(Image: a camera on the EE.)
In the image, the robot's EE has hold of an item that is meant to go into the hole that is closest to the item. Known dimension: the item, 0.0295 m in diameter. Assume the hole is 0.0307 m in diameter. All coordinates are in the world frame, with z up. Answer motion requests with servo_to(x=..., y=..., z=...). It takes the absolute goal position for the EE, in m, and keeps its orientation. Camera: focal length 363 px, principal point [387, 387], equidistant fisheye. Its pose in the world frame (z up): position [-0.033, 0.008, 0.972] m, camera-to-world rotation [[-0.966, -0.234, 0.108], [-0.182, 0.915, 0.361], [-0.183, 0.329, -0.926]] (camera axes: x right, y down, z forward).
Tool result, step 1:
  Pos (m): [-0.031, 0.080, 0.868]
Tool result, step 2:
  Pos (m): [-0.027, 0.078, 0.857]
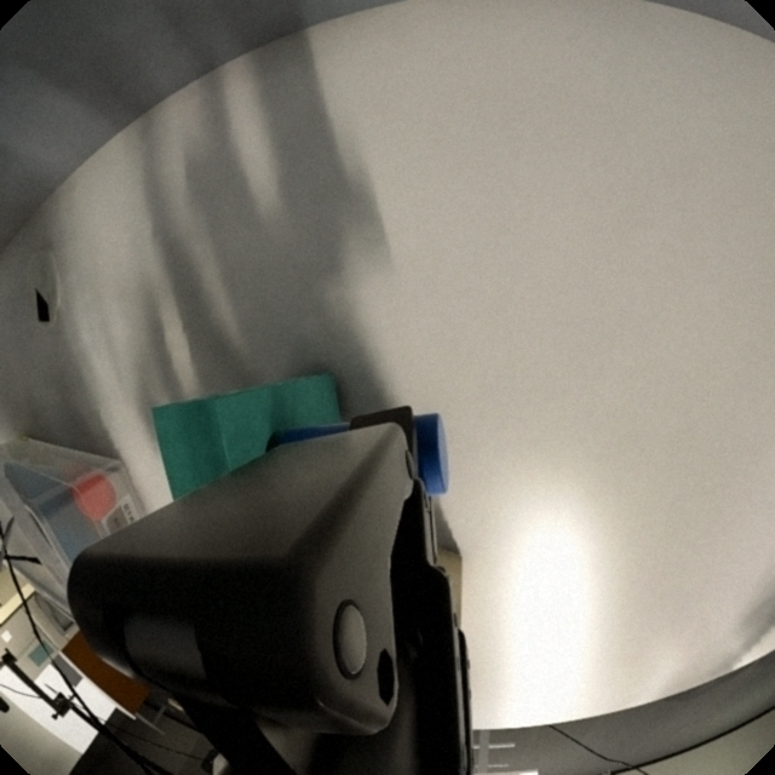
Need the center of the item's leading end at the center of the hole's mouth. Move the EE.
servo_to(x=-0.024, y=0.078, z=0.859)
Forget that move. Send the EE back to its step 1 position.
servo_to(x=-0.031, y=0.080, z=0.868)
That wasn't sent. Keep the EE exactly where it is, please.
servo_to(x=-0.027, y=0.078, z=0.857)
